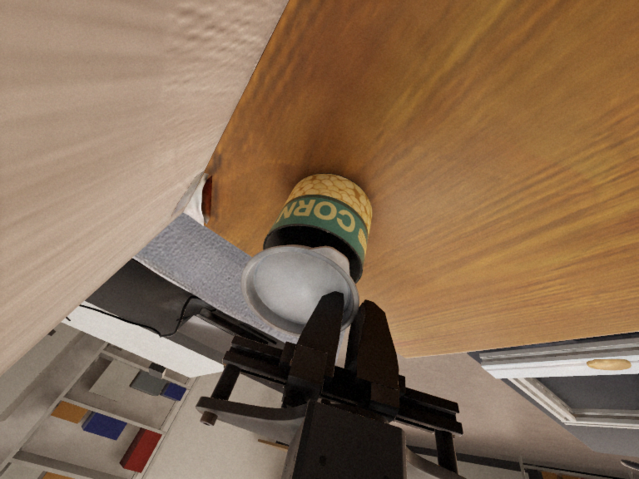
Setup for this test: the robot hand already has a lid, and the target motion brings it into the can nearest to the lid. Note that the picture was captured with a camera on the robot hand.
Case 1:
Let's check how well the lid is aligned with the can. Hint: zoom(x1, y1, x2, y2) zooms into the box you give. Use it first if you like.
zoom(210, 180, 380, 350)
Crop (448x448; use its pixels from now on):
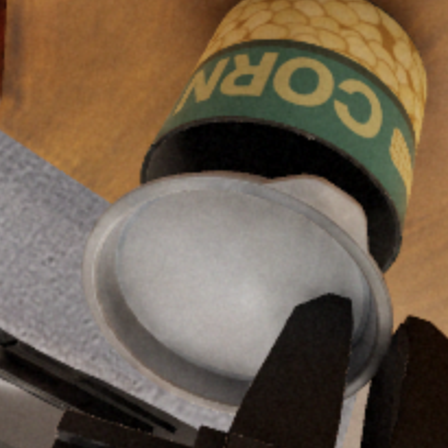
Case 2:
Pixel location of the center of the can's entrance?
[266, 218]
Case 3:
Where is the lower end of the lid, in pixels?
[241, 284]
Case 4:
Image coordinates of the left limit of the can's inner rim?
[145, 174]
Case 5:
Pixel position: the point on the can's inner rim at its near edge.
[297, 132]
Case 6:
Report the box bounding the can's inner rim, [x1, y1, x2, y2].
[146, 120, 395, 292]
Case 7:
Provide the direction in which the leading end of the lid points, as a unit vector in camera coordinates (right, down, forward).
[0.19, -0.50, 0.84]
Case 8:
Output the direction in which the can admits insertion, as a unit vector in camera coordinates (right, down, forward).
[0.25, -0.70, 0.67]
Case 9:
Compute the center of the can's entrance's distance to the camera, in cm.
15.8 cm
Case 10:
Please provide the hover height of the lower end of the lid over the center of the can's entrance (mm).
20 mm
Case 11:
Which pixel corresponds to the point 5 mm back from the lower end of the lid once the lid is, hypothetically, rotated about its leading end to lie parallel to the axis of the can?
[234, 303]
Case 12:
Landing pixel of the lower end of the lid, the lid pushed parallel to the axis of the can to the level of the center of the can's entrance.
[265, 217]
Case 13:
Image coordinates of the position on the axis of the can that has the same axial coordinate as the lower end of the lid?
[242, 285]
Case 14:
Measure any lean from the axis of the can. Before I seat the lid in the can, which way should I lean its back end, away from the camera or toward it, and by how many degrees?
Away from the camera, by 15.4 degrees.
